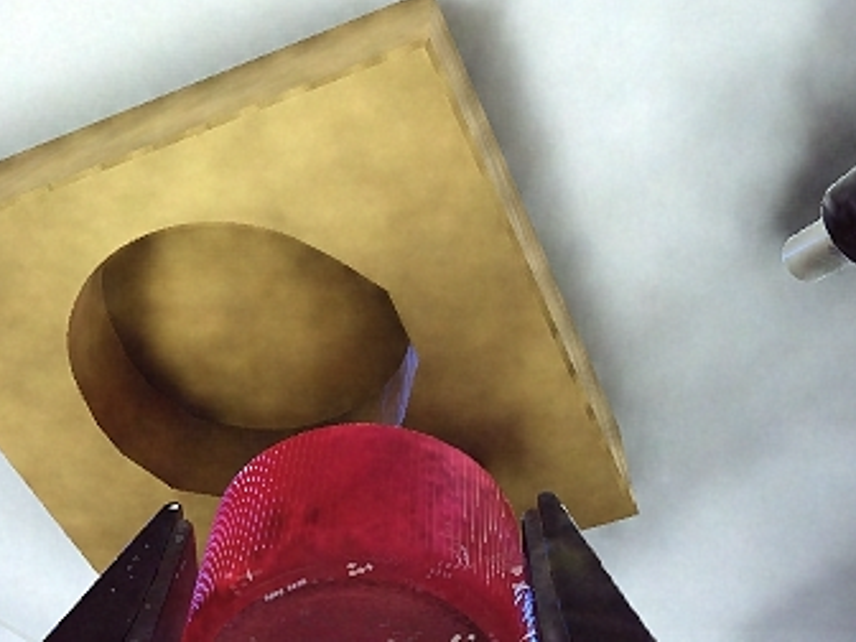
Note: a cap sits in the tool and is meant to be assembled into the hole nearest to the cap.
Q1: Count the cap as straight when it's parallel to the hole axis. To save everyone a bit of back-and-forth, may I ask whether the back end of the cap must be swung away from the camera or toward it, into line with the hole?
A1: Away
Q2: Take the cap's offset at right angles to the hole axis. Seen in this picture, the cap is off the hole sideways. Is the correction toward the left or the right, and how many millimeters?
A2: Toward the left, 16 mm
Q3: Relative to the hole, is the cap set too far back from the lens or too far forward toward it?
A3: Too far back from the lens, 15 mm.
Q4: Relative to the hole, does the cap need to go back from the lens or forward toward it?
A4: Forward toward the lens, 15 mm.
